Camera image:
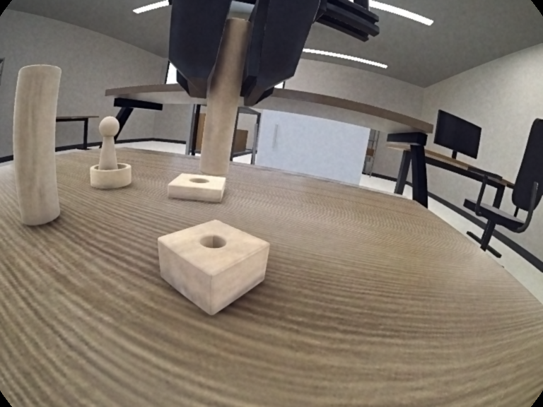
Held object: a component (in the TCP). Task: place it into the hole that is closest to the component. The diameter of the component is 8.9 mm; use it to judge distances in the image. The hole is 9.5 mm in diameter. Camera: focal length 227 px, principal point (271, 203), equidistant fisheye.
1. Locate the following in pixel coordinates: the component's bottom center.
(213, 172)

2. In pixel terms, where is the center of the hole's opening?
(213, 240)

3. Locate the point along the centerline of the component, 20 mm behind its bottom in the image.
(222, 106)

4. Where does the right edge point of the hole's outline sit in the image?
(226, 241)

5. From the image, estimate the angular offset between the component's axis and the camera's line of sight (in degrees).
74

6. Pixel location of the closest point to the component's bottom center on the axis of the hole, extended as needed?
(218, 170)

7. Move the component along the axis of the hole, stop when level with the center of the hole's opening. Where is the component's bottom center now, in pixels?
(208, 244)

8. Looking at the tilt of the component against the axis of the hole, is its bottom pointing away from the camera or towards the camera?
away

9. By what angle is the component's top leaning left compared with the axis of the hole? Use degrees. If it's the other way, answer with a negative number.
-1

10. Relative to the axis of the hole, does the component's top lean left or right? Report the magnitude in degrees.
1° right

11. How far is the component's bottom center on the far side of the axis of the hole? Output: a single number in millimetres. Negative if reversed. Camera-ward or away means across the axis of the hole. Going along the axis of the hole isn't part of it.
-3.1

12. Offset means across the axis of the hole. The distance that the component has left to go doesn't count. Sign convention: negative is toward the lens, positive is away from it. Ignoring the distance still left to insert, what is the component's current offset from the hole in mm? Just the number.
-3.1
